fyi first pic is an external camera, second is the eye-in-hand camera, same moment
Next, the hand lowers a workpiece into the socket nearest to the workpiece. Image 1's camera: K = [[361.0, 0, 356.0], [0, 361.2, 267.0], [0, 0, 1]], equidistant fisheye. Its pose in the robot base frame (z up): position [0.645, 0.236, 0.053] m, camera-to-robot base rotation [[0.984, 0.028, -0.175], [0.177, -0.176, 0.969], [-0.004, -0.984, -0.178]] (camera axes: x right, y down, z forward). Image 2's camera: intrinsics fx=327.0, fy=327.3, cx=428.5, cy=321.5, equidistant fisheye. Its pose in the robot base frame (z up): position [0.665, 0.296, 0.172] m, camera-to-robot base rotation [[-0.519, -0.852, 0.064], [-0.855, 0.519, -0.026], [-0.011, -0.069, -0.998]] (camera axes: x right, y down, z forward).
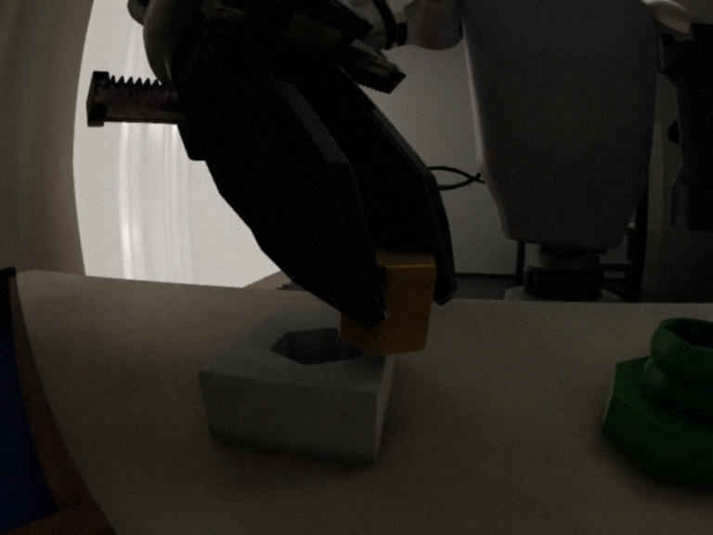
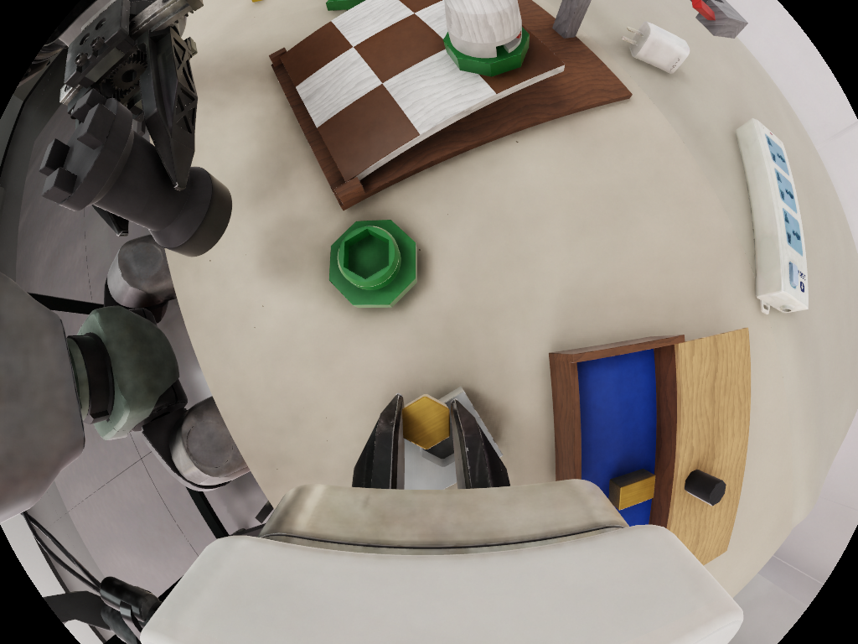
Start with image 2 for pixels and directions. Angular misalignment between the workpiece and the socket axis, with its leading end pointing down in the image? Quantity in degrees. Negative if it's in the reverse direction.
6
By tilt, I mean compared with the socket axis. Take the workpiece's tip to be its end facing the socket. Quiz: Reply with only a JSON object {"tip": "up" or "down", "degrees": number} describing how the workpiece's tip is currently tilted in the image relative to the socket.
{"tip": "down", "degrees": 6}
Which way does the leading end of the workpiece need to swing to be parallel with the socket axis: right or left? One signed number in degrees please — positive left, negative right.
-1
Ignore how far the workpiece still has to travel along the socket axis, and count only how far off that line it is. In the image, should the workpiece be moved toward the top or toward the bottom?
Bottom
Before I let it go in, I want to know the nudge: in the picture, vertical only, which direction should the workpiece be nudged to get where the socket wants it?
Down
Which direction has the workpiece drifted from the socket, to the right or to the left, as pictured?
It has drifted to the left.
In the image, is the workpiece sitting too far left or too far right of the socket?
Left
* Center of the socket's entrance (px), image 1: (319, 344)
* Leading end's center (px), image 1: (384, 336)
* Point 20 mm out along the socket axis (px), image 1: (317, 265)
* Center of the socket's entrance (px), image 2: (442, 443)
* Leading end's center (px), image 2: (426, 417)
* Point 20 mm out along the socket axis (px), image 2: (444, 457)
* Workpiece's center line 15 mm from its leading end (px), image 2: (425, 421)
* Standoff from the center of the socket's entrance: 3.4 mm
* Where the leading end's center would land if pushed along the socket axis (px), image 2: (426, 415)
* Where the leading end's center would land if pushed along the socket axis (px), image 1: (383, 349)
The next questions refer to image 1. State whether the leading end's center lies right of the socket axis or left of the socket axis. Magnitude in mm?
15.7 mm right
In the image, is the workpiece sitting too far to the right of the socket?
Yes
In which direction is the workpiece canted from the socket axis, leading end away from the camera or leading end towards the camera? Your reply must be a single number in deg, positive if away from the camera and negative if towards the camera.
4
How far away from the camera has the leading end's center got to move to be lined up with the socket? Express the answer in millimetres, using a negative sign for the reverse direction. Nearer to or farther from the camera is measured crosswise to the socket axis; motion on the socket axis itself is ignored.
3.5
